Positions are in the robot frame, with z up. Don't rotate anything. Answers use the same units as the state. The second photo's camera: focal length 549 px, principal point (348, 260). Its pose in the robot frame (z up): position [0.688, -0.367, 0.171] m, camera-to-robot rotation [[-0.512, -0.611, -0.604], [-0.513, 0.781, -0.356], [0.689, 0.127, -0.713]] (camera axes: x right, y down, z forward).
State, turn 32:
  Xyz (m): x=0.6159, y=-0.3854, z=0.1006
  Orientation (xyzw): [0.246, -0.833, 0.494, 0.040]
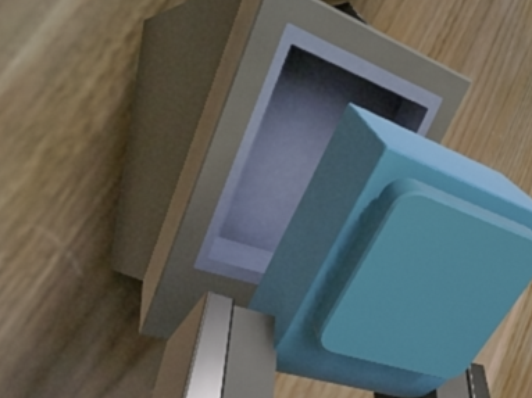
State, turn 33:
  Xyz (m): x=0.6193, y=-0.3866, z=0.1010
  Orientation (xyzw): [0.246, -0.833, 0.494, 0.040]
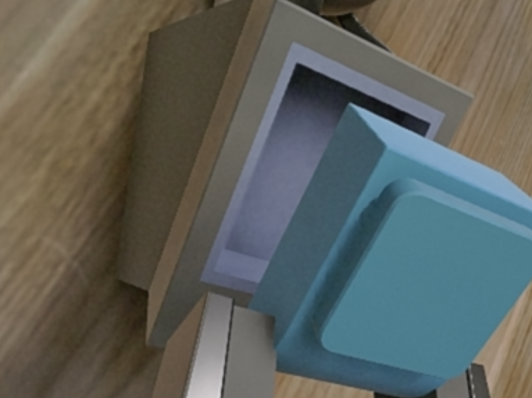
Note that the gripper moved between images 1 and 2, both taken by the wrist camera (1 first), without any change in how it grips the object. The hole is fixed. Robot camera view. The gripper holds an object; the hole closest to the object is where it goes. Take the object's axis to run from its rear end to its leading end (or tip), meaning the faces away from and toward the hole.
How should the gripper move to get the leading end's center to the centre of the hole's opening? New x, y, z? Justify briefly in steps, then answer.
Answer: Now at x=0.6193, y=-0.3866, z=0.1010
Move by x=-0.0031, y=-0.0157, z=-0.0268
x: 0.6193 - 0.0031 = 0.6162
y: -0.3866 - 0.0157 = -0.4023
z: 0.1010 - 0.0268 = 0.0742
Answer: x=0.6162, y=-0.4023, z=0.0742
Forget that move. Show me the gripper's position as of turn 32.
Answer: x=0.6159, y=-0.3854, z=0.1006
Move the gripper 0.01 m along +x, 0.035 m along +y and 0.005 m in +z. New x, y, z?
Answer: x=0.6293, y=-0.3516, z=0.1060
